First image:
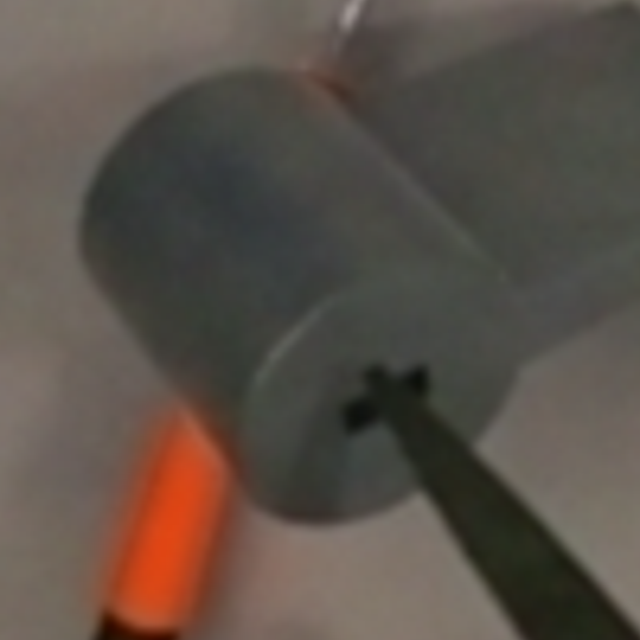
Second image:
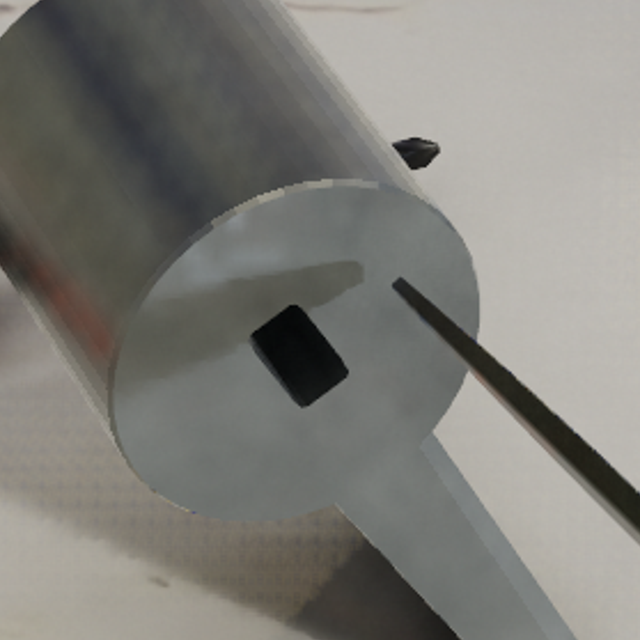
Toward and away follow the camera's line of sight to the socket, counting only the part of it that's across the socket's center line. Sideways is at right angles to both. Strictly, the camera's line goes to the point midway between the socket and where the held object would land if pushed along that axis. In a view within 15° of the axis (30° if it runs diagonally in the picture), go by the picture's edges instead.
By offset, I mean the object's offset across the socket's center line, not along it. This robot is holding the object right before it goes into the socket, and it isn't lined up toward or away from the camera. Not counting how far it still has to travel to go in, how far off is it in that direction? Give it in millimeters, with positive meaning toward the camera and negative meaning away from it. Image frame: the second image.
+3 mm
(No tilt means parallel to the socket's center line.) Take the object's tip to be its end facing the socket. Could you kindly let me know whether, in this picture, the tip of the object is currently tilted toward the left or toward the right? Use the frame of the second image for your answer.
The tip is tilted toward the left.
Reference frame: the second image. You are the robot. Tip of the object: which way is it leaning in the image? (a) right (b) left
b
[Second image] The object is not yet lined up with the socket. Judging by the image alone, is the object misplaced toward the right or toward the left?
Toward the right
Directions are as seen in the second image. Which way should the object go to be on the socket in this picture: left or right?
left
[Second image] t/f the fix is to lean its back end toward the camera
false
